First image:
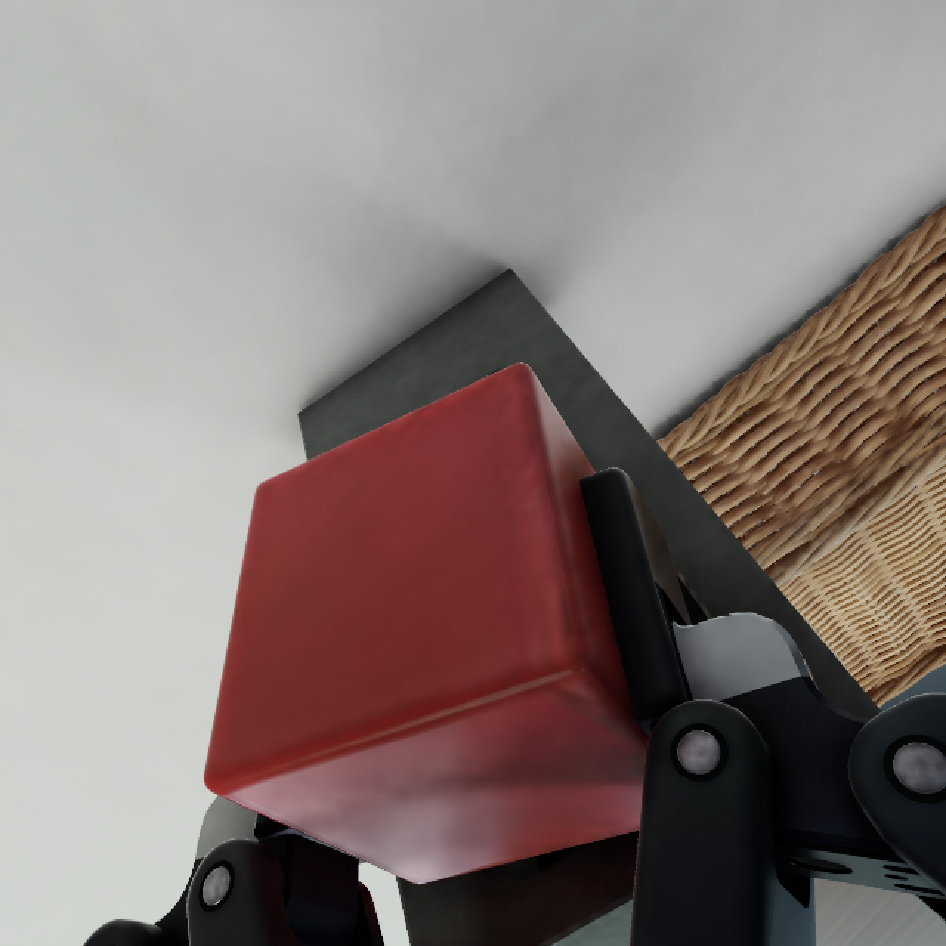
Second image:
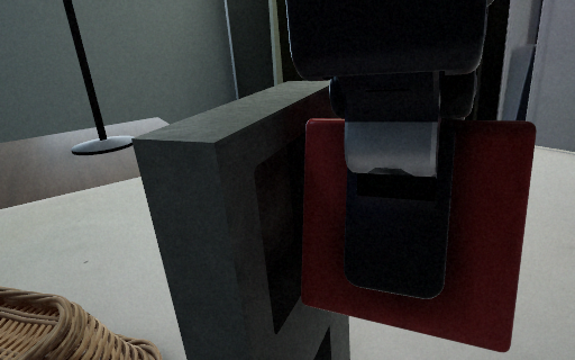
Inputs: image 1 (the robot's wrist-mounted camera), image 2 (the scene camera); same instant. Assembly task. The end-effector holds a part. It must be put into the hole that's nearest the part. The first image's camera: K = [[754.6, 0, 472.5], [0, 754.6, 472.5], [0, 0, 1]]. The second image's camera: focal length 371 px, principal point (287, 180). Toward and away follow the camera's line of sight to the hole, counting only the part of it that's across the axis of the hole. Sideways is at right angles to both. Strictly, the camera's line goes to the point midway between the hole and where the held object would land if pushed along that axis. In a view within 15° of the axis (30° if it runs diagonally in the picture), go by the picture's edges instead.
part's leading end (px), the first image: (535, 700)
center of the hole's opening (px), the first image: (583, 678)
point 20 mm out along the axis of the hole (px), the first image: (536, 627)
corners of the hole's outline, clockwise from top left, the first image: (433, 643), (638, 513), (790, 726), (513, 887)
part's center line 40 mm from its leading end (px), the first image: (414, 585)
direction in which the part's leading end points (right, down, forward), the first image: [0.47, 0.59, 0.65]
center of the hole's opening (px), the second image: (302, 216)
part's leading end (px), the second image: (331, 199)
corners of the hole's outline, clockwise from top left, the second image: (253, 168), (325, 117), (331, 245), (275, 337)
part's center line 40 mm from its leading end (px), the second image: (471, 214)
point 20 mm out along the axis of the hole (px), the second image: (366, 225)
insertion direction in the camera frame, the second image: [-0.91, -0.08, 0.42]
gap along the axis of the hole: 0.007 m
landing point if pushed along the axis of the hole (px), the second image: (311, 197)
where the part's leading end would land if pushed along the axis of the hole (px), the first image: (551, 715)
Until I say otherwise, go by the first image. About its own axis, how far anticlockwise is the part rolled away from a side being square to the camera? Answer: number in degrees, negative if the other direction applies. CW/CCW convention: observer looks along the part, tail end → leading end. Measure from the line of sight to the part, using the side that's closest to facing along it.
-35
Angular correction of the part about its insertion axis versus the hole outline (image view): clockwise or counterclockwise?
counterclockwise
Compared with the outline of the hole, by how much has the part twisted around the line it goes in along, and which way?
Clockwise, 15°.
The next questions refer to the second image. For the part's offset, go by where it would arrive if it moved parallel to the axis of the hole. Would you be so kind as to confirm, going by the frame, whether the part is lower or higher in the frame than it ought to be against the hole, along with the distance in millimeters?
Higher, 6 mm
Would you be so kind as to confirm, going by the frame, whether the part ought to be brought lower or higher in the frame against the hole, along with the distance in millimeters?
Lower, 6 mm
